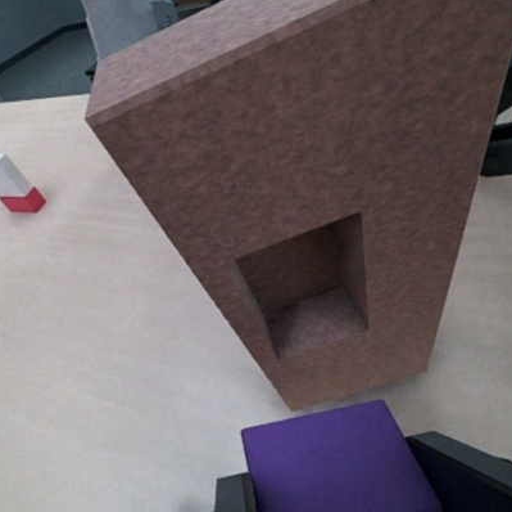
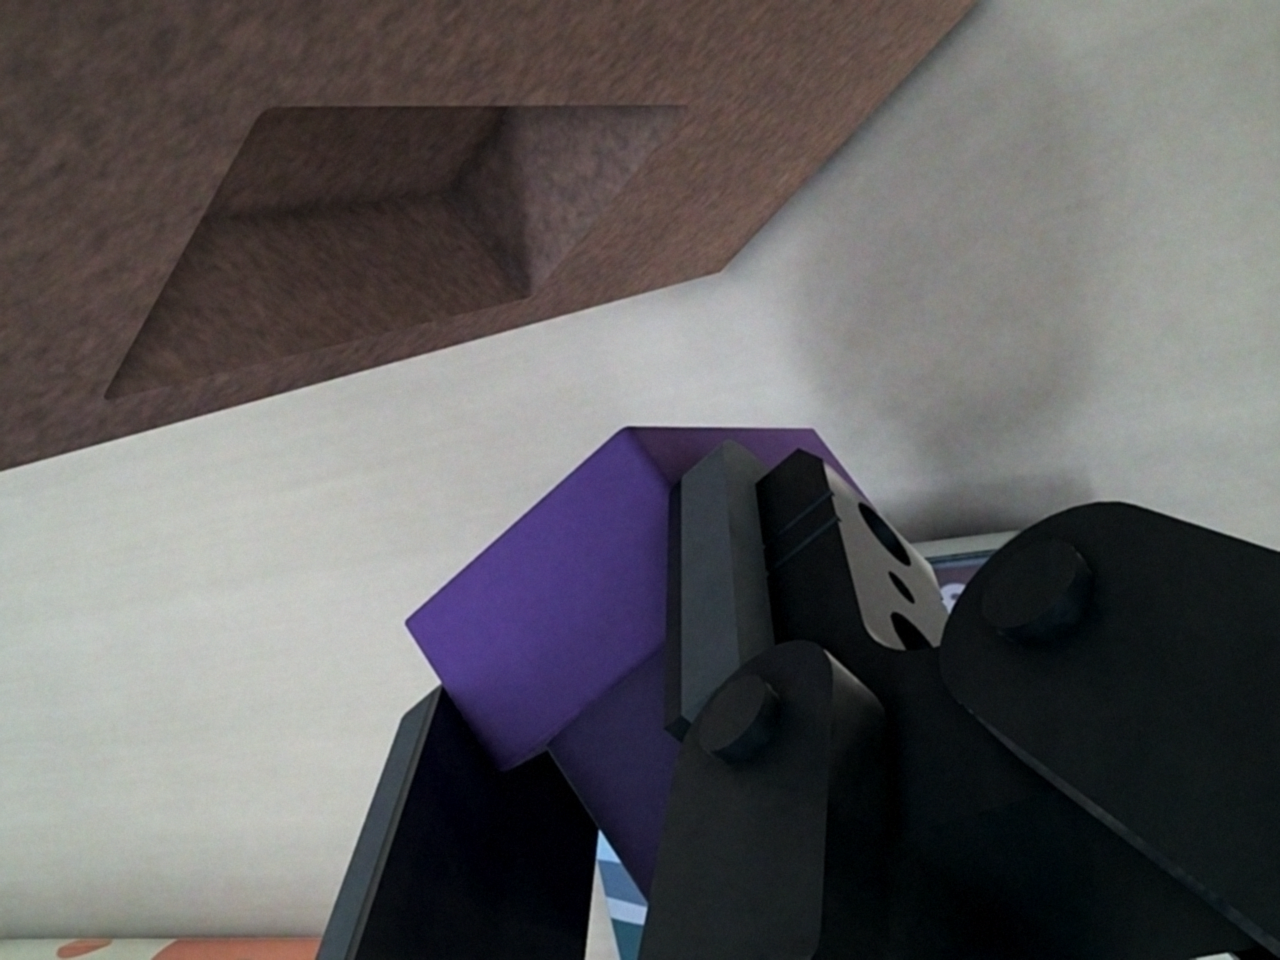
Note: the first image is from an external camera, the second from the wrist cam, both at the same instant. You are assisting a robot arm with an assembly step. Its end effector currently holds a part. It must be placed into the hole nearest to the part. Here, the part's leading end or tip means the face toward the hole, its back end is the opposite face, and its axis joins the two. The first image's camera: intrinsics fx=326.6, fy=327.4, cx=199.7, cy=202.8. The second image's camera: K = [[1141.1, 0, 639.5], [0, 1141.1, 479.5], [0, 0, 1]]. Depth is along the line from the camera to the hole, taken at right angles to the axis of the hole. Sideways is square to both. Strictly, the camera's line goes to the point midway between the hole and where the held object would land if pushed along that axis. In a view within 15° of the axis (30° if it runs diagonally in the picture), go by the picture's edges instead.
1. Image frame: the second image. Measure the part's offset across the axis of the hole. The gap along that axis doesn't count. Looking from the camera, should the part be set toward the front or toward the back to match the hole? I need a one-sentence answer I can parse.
It should be set toward the front.
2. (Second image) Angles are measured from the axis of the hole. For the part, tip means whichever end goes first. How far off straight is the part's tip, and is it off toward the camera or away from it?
6°, away from the camera
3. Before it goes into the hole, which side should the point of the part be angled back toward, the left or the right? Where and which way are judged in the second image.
It should be angled back toward the left.
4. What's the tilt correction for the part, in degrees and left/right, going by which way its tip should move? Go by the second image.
3° left
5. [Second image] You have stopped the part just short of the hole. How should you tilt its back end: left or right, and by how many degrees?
Right, 3°
